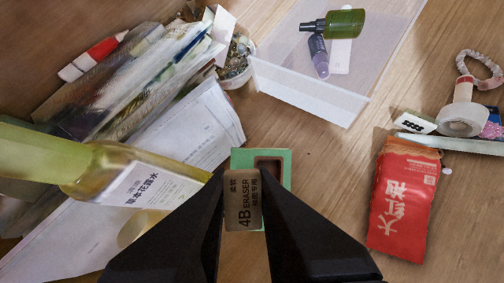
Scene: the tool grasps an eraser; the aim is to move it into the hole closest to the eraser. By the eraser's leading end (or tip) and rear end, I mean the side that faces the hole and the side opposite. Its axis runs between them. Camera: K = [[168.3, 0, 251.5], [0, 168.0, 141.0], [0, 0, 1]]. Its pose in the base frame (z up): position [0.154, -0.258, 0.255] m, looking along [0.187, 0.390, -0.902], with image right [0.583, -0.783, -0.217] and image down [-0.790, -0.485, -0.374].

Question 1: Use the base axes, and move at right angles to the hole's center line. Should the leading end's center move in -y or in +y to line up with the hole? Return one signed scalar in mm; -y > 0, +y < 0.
21

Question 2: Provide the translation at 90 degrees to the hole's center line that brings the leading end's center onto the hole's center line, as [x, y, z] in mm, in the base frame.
[13.6, -20.8, -7.6]

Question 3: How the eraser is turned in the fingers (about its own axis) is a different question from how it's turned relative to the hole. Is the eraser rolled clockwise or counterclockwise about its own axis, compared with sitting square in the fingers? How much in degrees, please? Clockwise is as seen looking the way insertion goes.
0.9° counterclockwise

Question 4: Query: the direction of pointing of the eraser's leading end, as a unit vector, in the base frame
[0.19, 0.46, -0.87]

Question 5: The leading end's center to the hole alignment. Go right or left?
right

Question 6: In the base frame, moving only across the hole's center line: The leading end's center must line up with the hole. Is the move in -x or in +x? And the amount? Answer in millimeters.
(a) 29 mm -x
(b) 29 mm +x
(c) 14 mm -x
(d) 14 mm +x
d

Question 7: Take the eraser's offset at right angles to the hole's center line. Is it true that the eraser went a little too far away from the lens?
No

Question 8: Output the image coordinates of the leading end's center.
(242, 195)

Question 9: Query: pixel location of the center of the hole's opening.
(268, 178)

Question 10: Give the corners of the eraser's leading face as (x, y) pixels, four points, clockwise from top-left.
(224, 169), (258, 167), (260, 219), (226, 222)

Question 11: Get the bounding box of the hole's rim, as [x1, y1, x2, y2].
[255, 159, 281, 197]

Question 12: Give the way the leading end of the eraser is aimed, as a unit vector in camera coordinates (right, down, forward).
[-0.06, -0.05, 1.00]

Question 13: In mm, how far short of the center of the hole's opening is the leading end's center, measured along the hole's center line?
Can't tell exactly at this size: probably 43 to 62 mm. A closer look would settle it.

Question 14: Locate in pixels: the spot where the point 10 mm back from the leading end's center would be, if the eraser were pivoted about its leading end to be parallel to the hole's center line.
(242, 200)

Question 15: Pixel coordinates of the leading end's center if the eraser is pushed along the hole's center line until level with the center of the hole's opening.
(243, 176)

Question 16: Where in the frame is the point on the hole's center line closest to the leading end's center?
(278, 197)
